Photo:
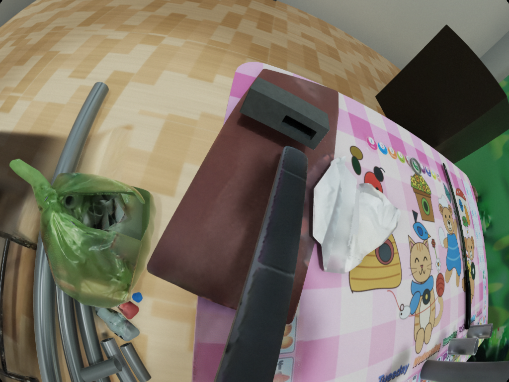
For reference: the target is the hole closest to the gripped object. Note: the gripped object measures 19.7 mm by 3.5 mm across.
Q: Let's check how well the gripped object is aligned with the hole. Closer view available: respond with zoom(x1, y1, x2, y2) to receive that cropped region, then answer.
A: zoom(210, 60, 380, 230)
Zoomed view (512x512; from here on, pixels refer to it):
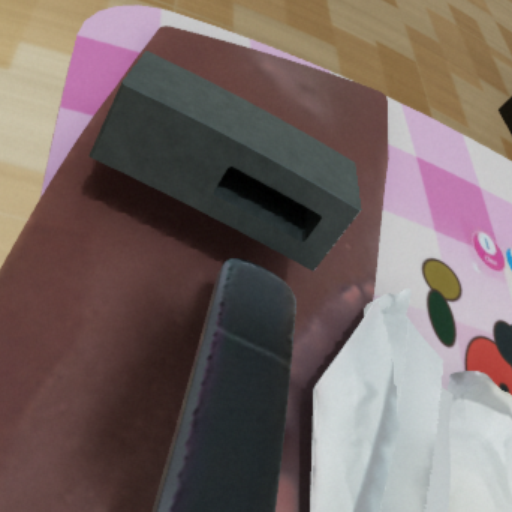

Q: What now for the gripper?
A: Tilt the gripped object's tail end 4° away from the camera, pivoting on its leading end. Move the gripped object 17 mm towards the camera. Then slide it straight in.

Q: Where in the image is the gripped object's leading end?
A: (260, 272)

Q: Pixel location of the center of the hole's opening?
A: (267, 205)

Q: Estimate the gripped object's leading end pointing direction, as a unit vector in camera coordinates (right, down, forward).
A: [0.24, -0.65, 0.72]

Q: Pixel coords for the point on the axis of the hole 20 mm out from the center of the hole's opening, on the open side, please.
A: (262, 250)

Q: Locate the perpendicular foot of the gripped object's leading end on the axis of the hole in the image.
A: (266, 213)

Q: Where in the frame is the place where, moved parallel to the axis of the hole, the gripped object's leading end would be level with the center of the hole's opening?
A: (261, 263)

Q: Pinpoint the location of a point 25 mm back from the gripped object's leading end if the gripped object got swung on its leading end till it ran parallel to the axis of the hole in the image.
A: (252, 338)
